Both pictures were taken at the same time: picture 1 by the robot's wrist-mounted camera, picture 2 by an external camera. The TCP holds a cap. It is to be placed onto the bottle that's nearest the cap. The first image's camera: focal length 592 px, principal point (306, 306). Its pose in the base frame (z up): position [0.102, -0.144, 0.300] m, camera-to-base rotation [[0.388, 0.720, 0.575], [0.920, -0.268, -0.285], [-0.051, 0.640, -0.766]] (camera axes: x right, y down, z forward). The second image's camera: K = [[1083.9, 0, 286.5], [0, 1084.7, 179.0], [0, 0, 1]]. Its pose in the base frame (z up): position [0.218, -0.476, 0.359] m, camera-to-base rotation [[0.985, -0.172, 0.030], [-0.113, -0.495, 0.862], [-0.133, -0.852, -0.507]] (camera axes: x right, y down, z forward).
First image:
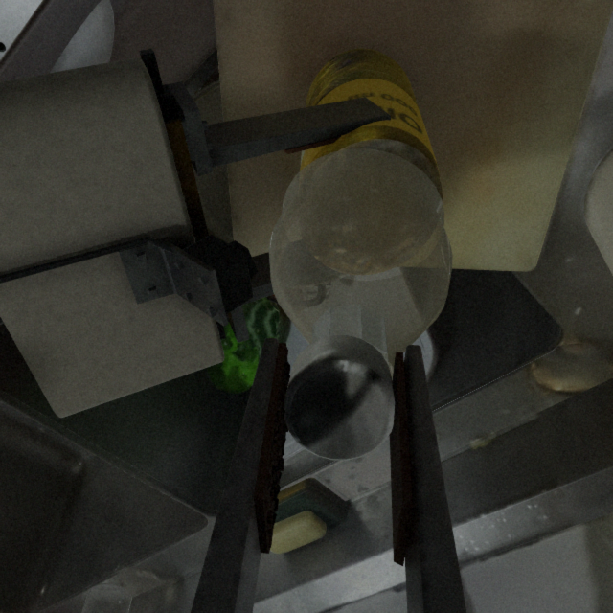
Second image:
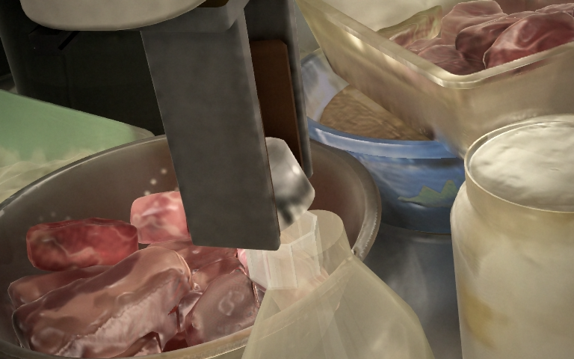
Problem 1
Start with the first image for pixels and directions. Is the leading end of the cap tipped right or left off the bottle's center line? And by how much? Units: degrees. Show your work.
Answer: Leading end at (340, 382)
20 mm back along its center line: (339, 415)
If it were straight, that would be at (340, 437)
The difference has a component of 0.7 px left
At about 3.77 px/mm, that's 0.7 / 3.77 = 0.2 mm
Its tail end leans asin(0.2 / 20) = 1° that way, so its leading end points right
Final answer: Right, 1 deg

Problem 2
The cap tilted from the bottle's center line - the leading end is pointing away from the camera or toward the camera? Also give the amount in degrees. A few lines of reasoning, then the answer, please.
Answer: If it were straight, the cap would be seen about 47° from end-on
It's seen about 25° from end-on
Its tail end leans 47 - 25 = 22° toward the camera, so its leading end points away from the camera
Final answer: Away, 22 deg

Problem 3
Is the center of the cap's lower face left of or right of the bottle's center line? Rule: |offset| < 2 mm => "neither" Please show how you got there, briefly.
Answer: Leading end at (340, 382), bottle at (350, 368)
Gap along the axis ≈ 6.6 mm
Pushed straight on, it lands at (340, 366)
Its miss has a component of 9.8 px left
Scale that way ≈ 3.3 px/mm
Offset = 9.8 / 3.3 = 3.0 mm
Final answer: Left
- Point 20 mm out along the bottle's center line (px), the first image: (350, 419)
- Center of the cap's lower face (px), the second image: (272, 213)
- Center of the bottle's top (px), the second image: (279, 226)
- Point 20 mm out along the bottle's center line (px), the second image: (270, 171)
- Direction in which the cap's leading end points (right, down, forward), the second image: [0.48, 0.79, 0.38]
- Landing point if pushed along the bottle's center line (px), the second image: (275, 231)

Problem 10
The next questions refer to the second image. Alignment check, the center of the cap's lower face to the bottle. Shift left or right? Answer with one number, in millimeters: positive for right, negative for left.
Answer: 1.6
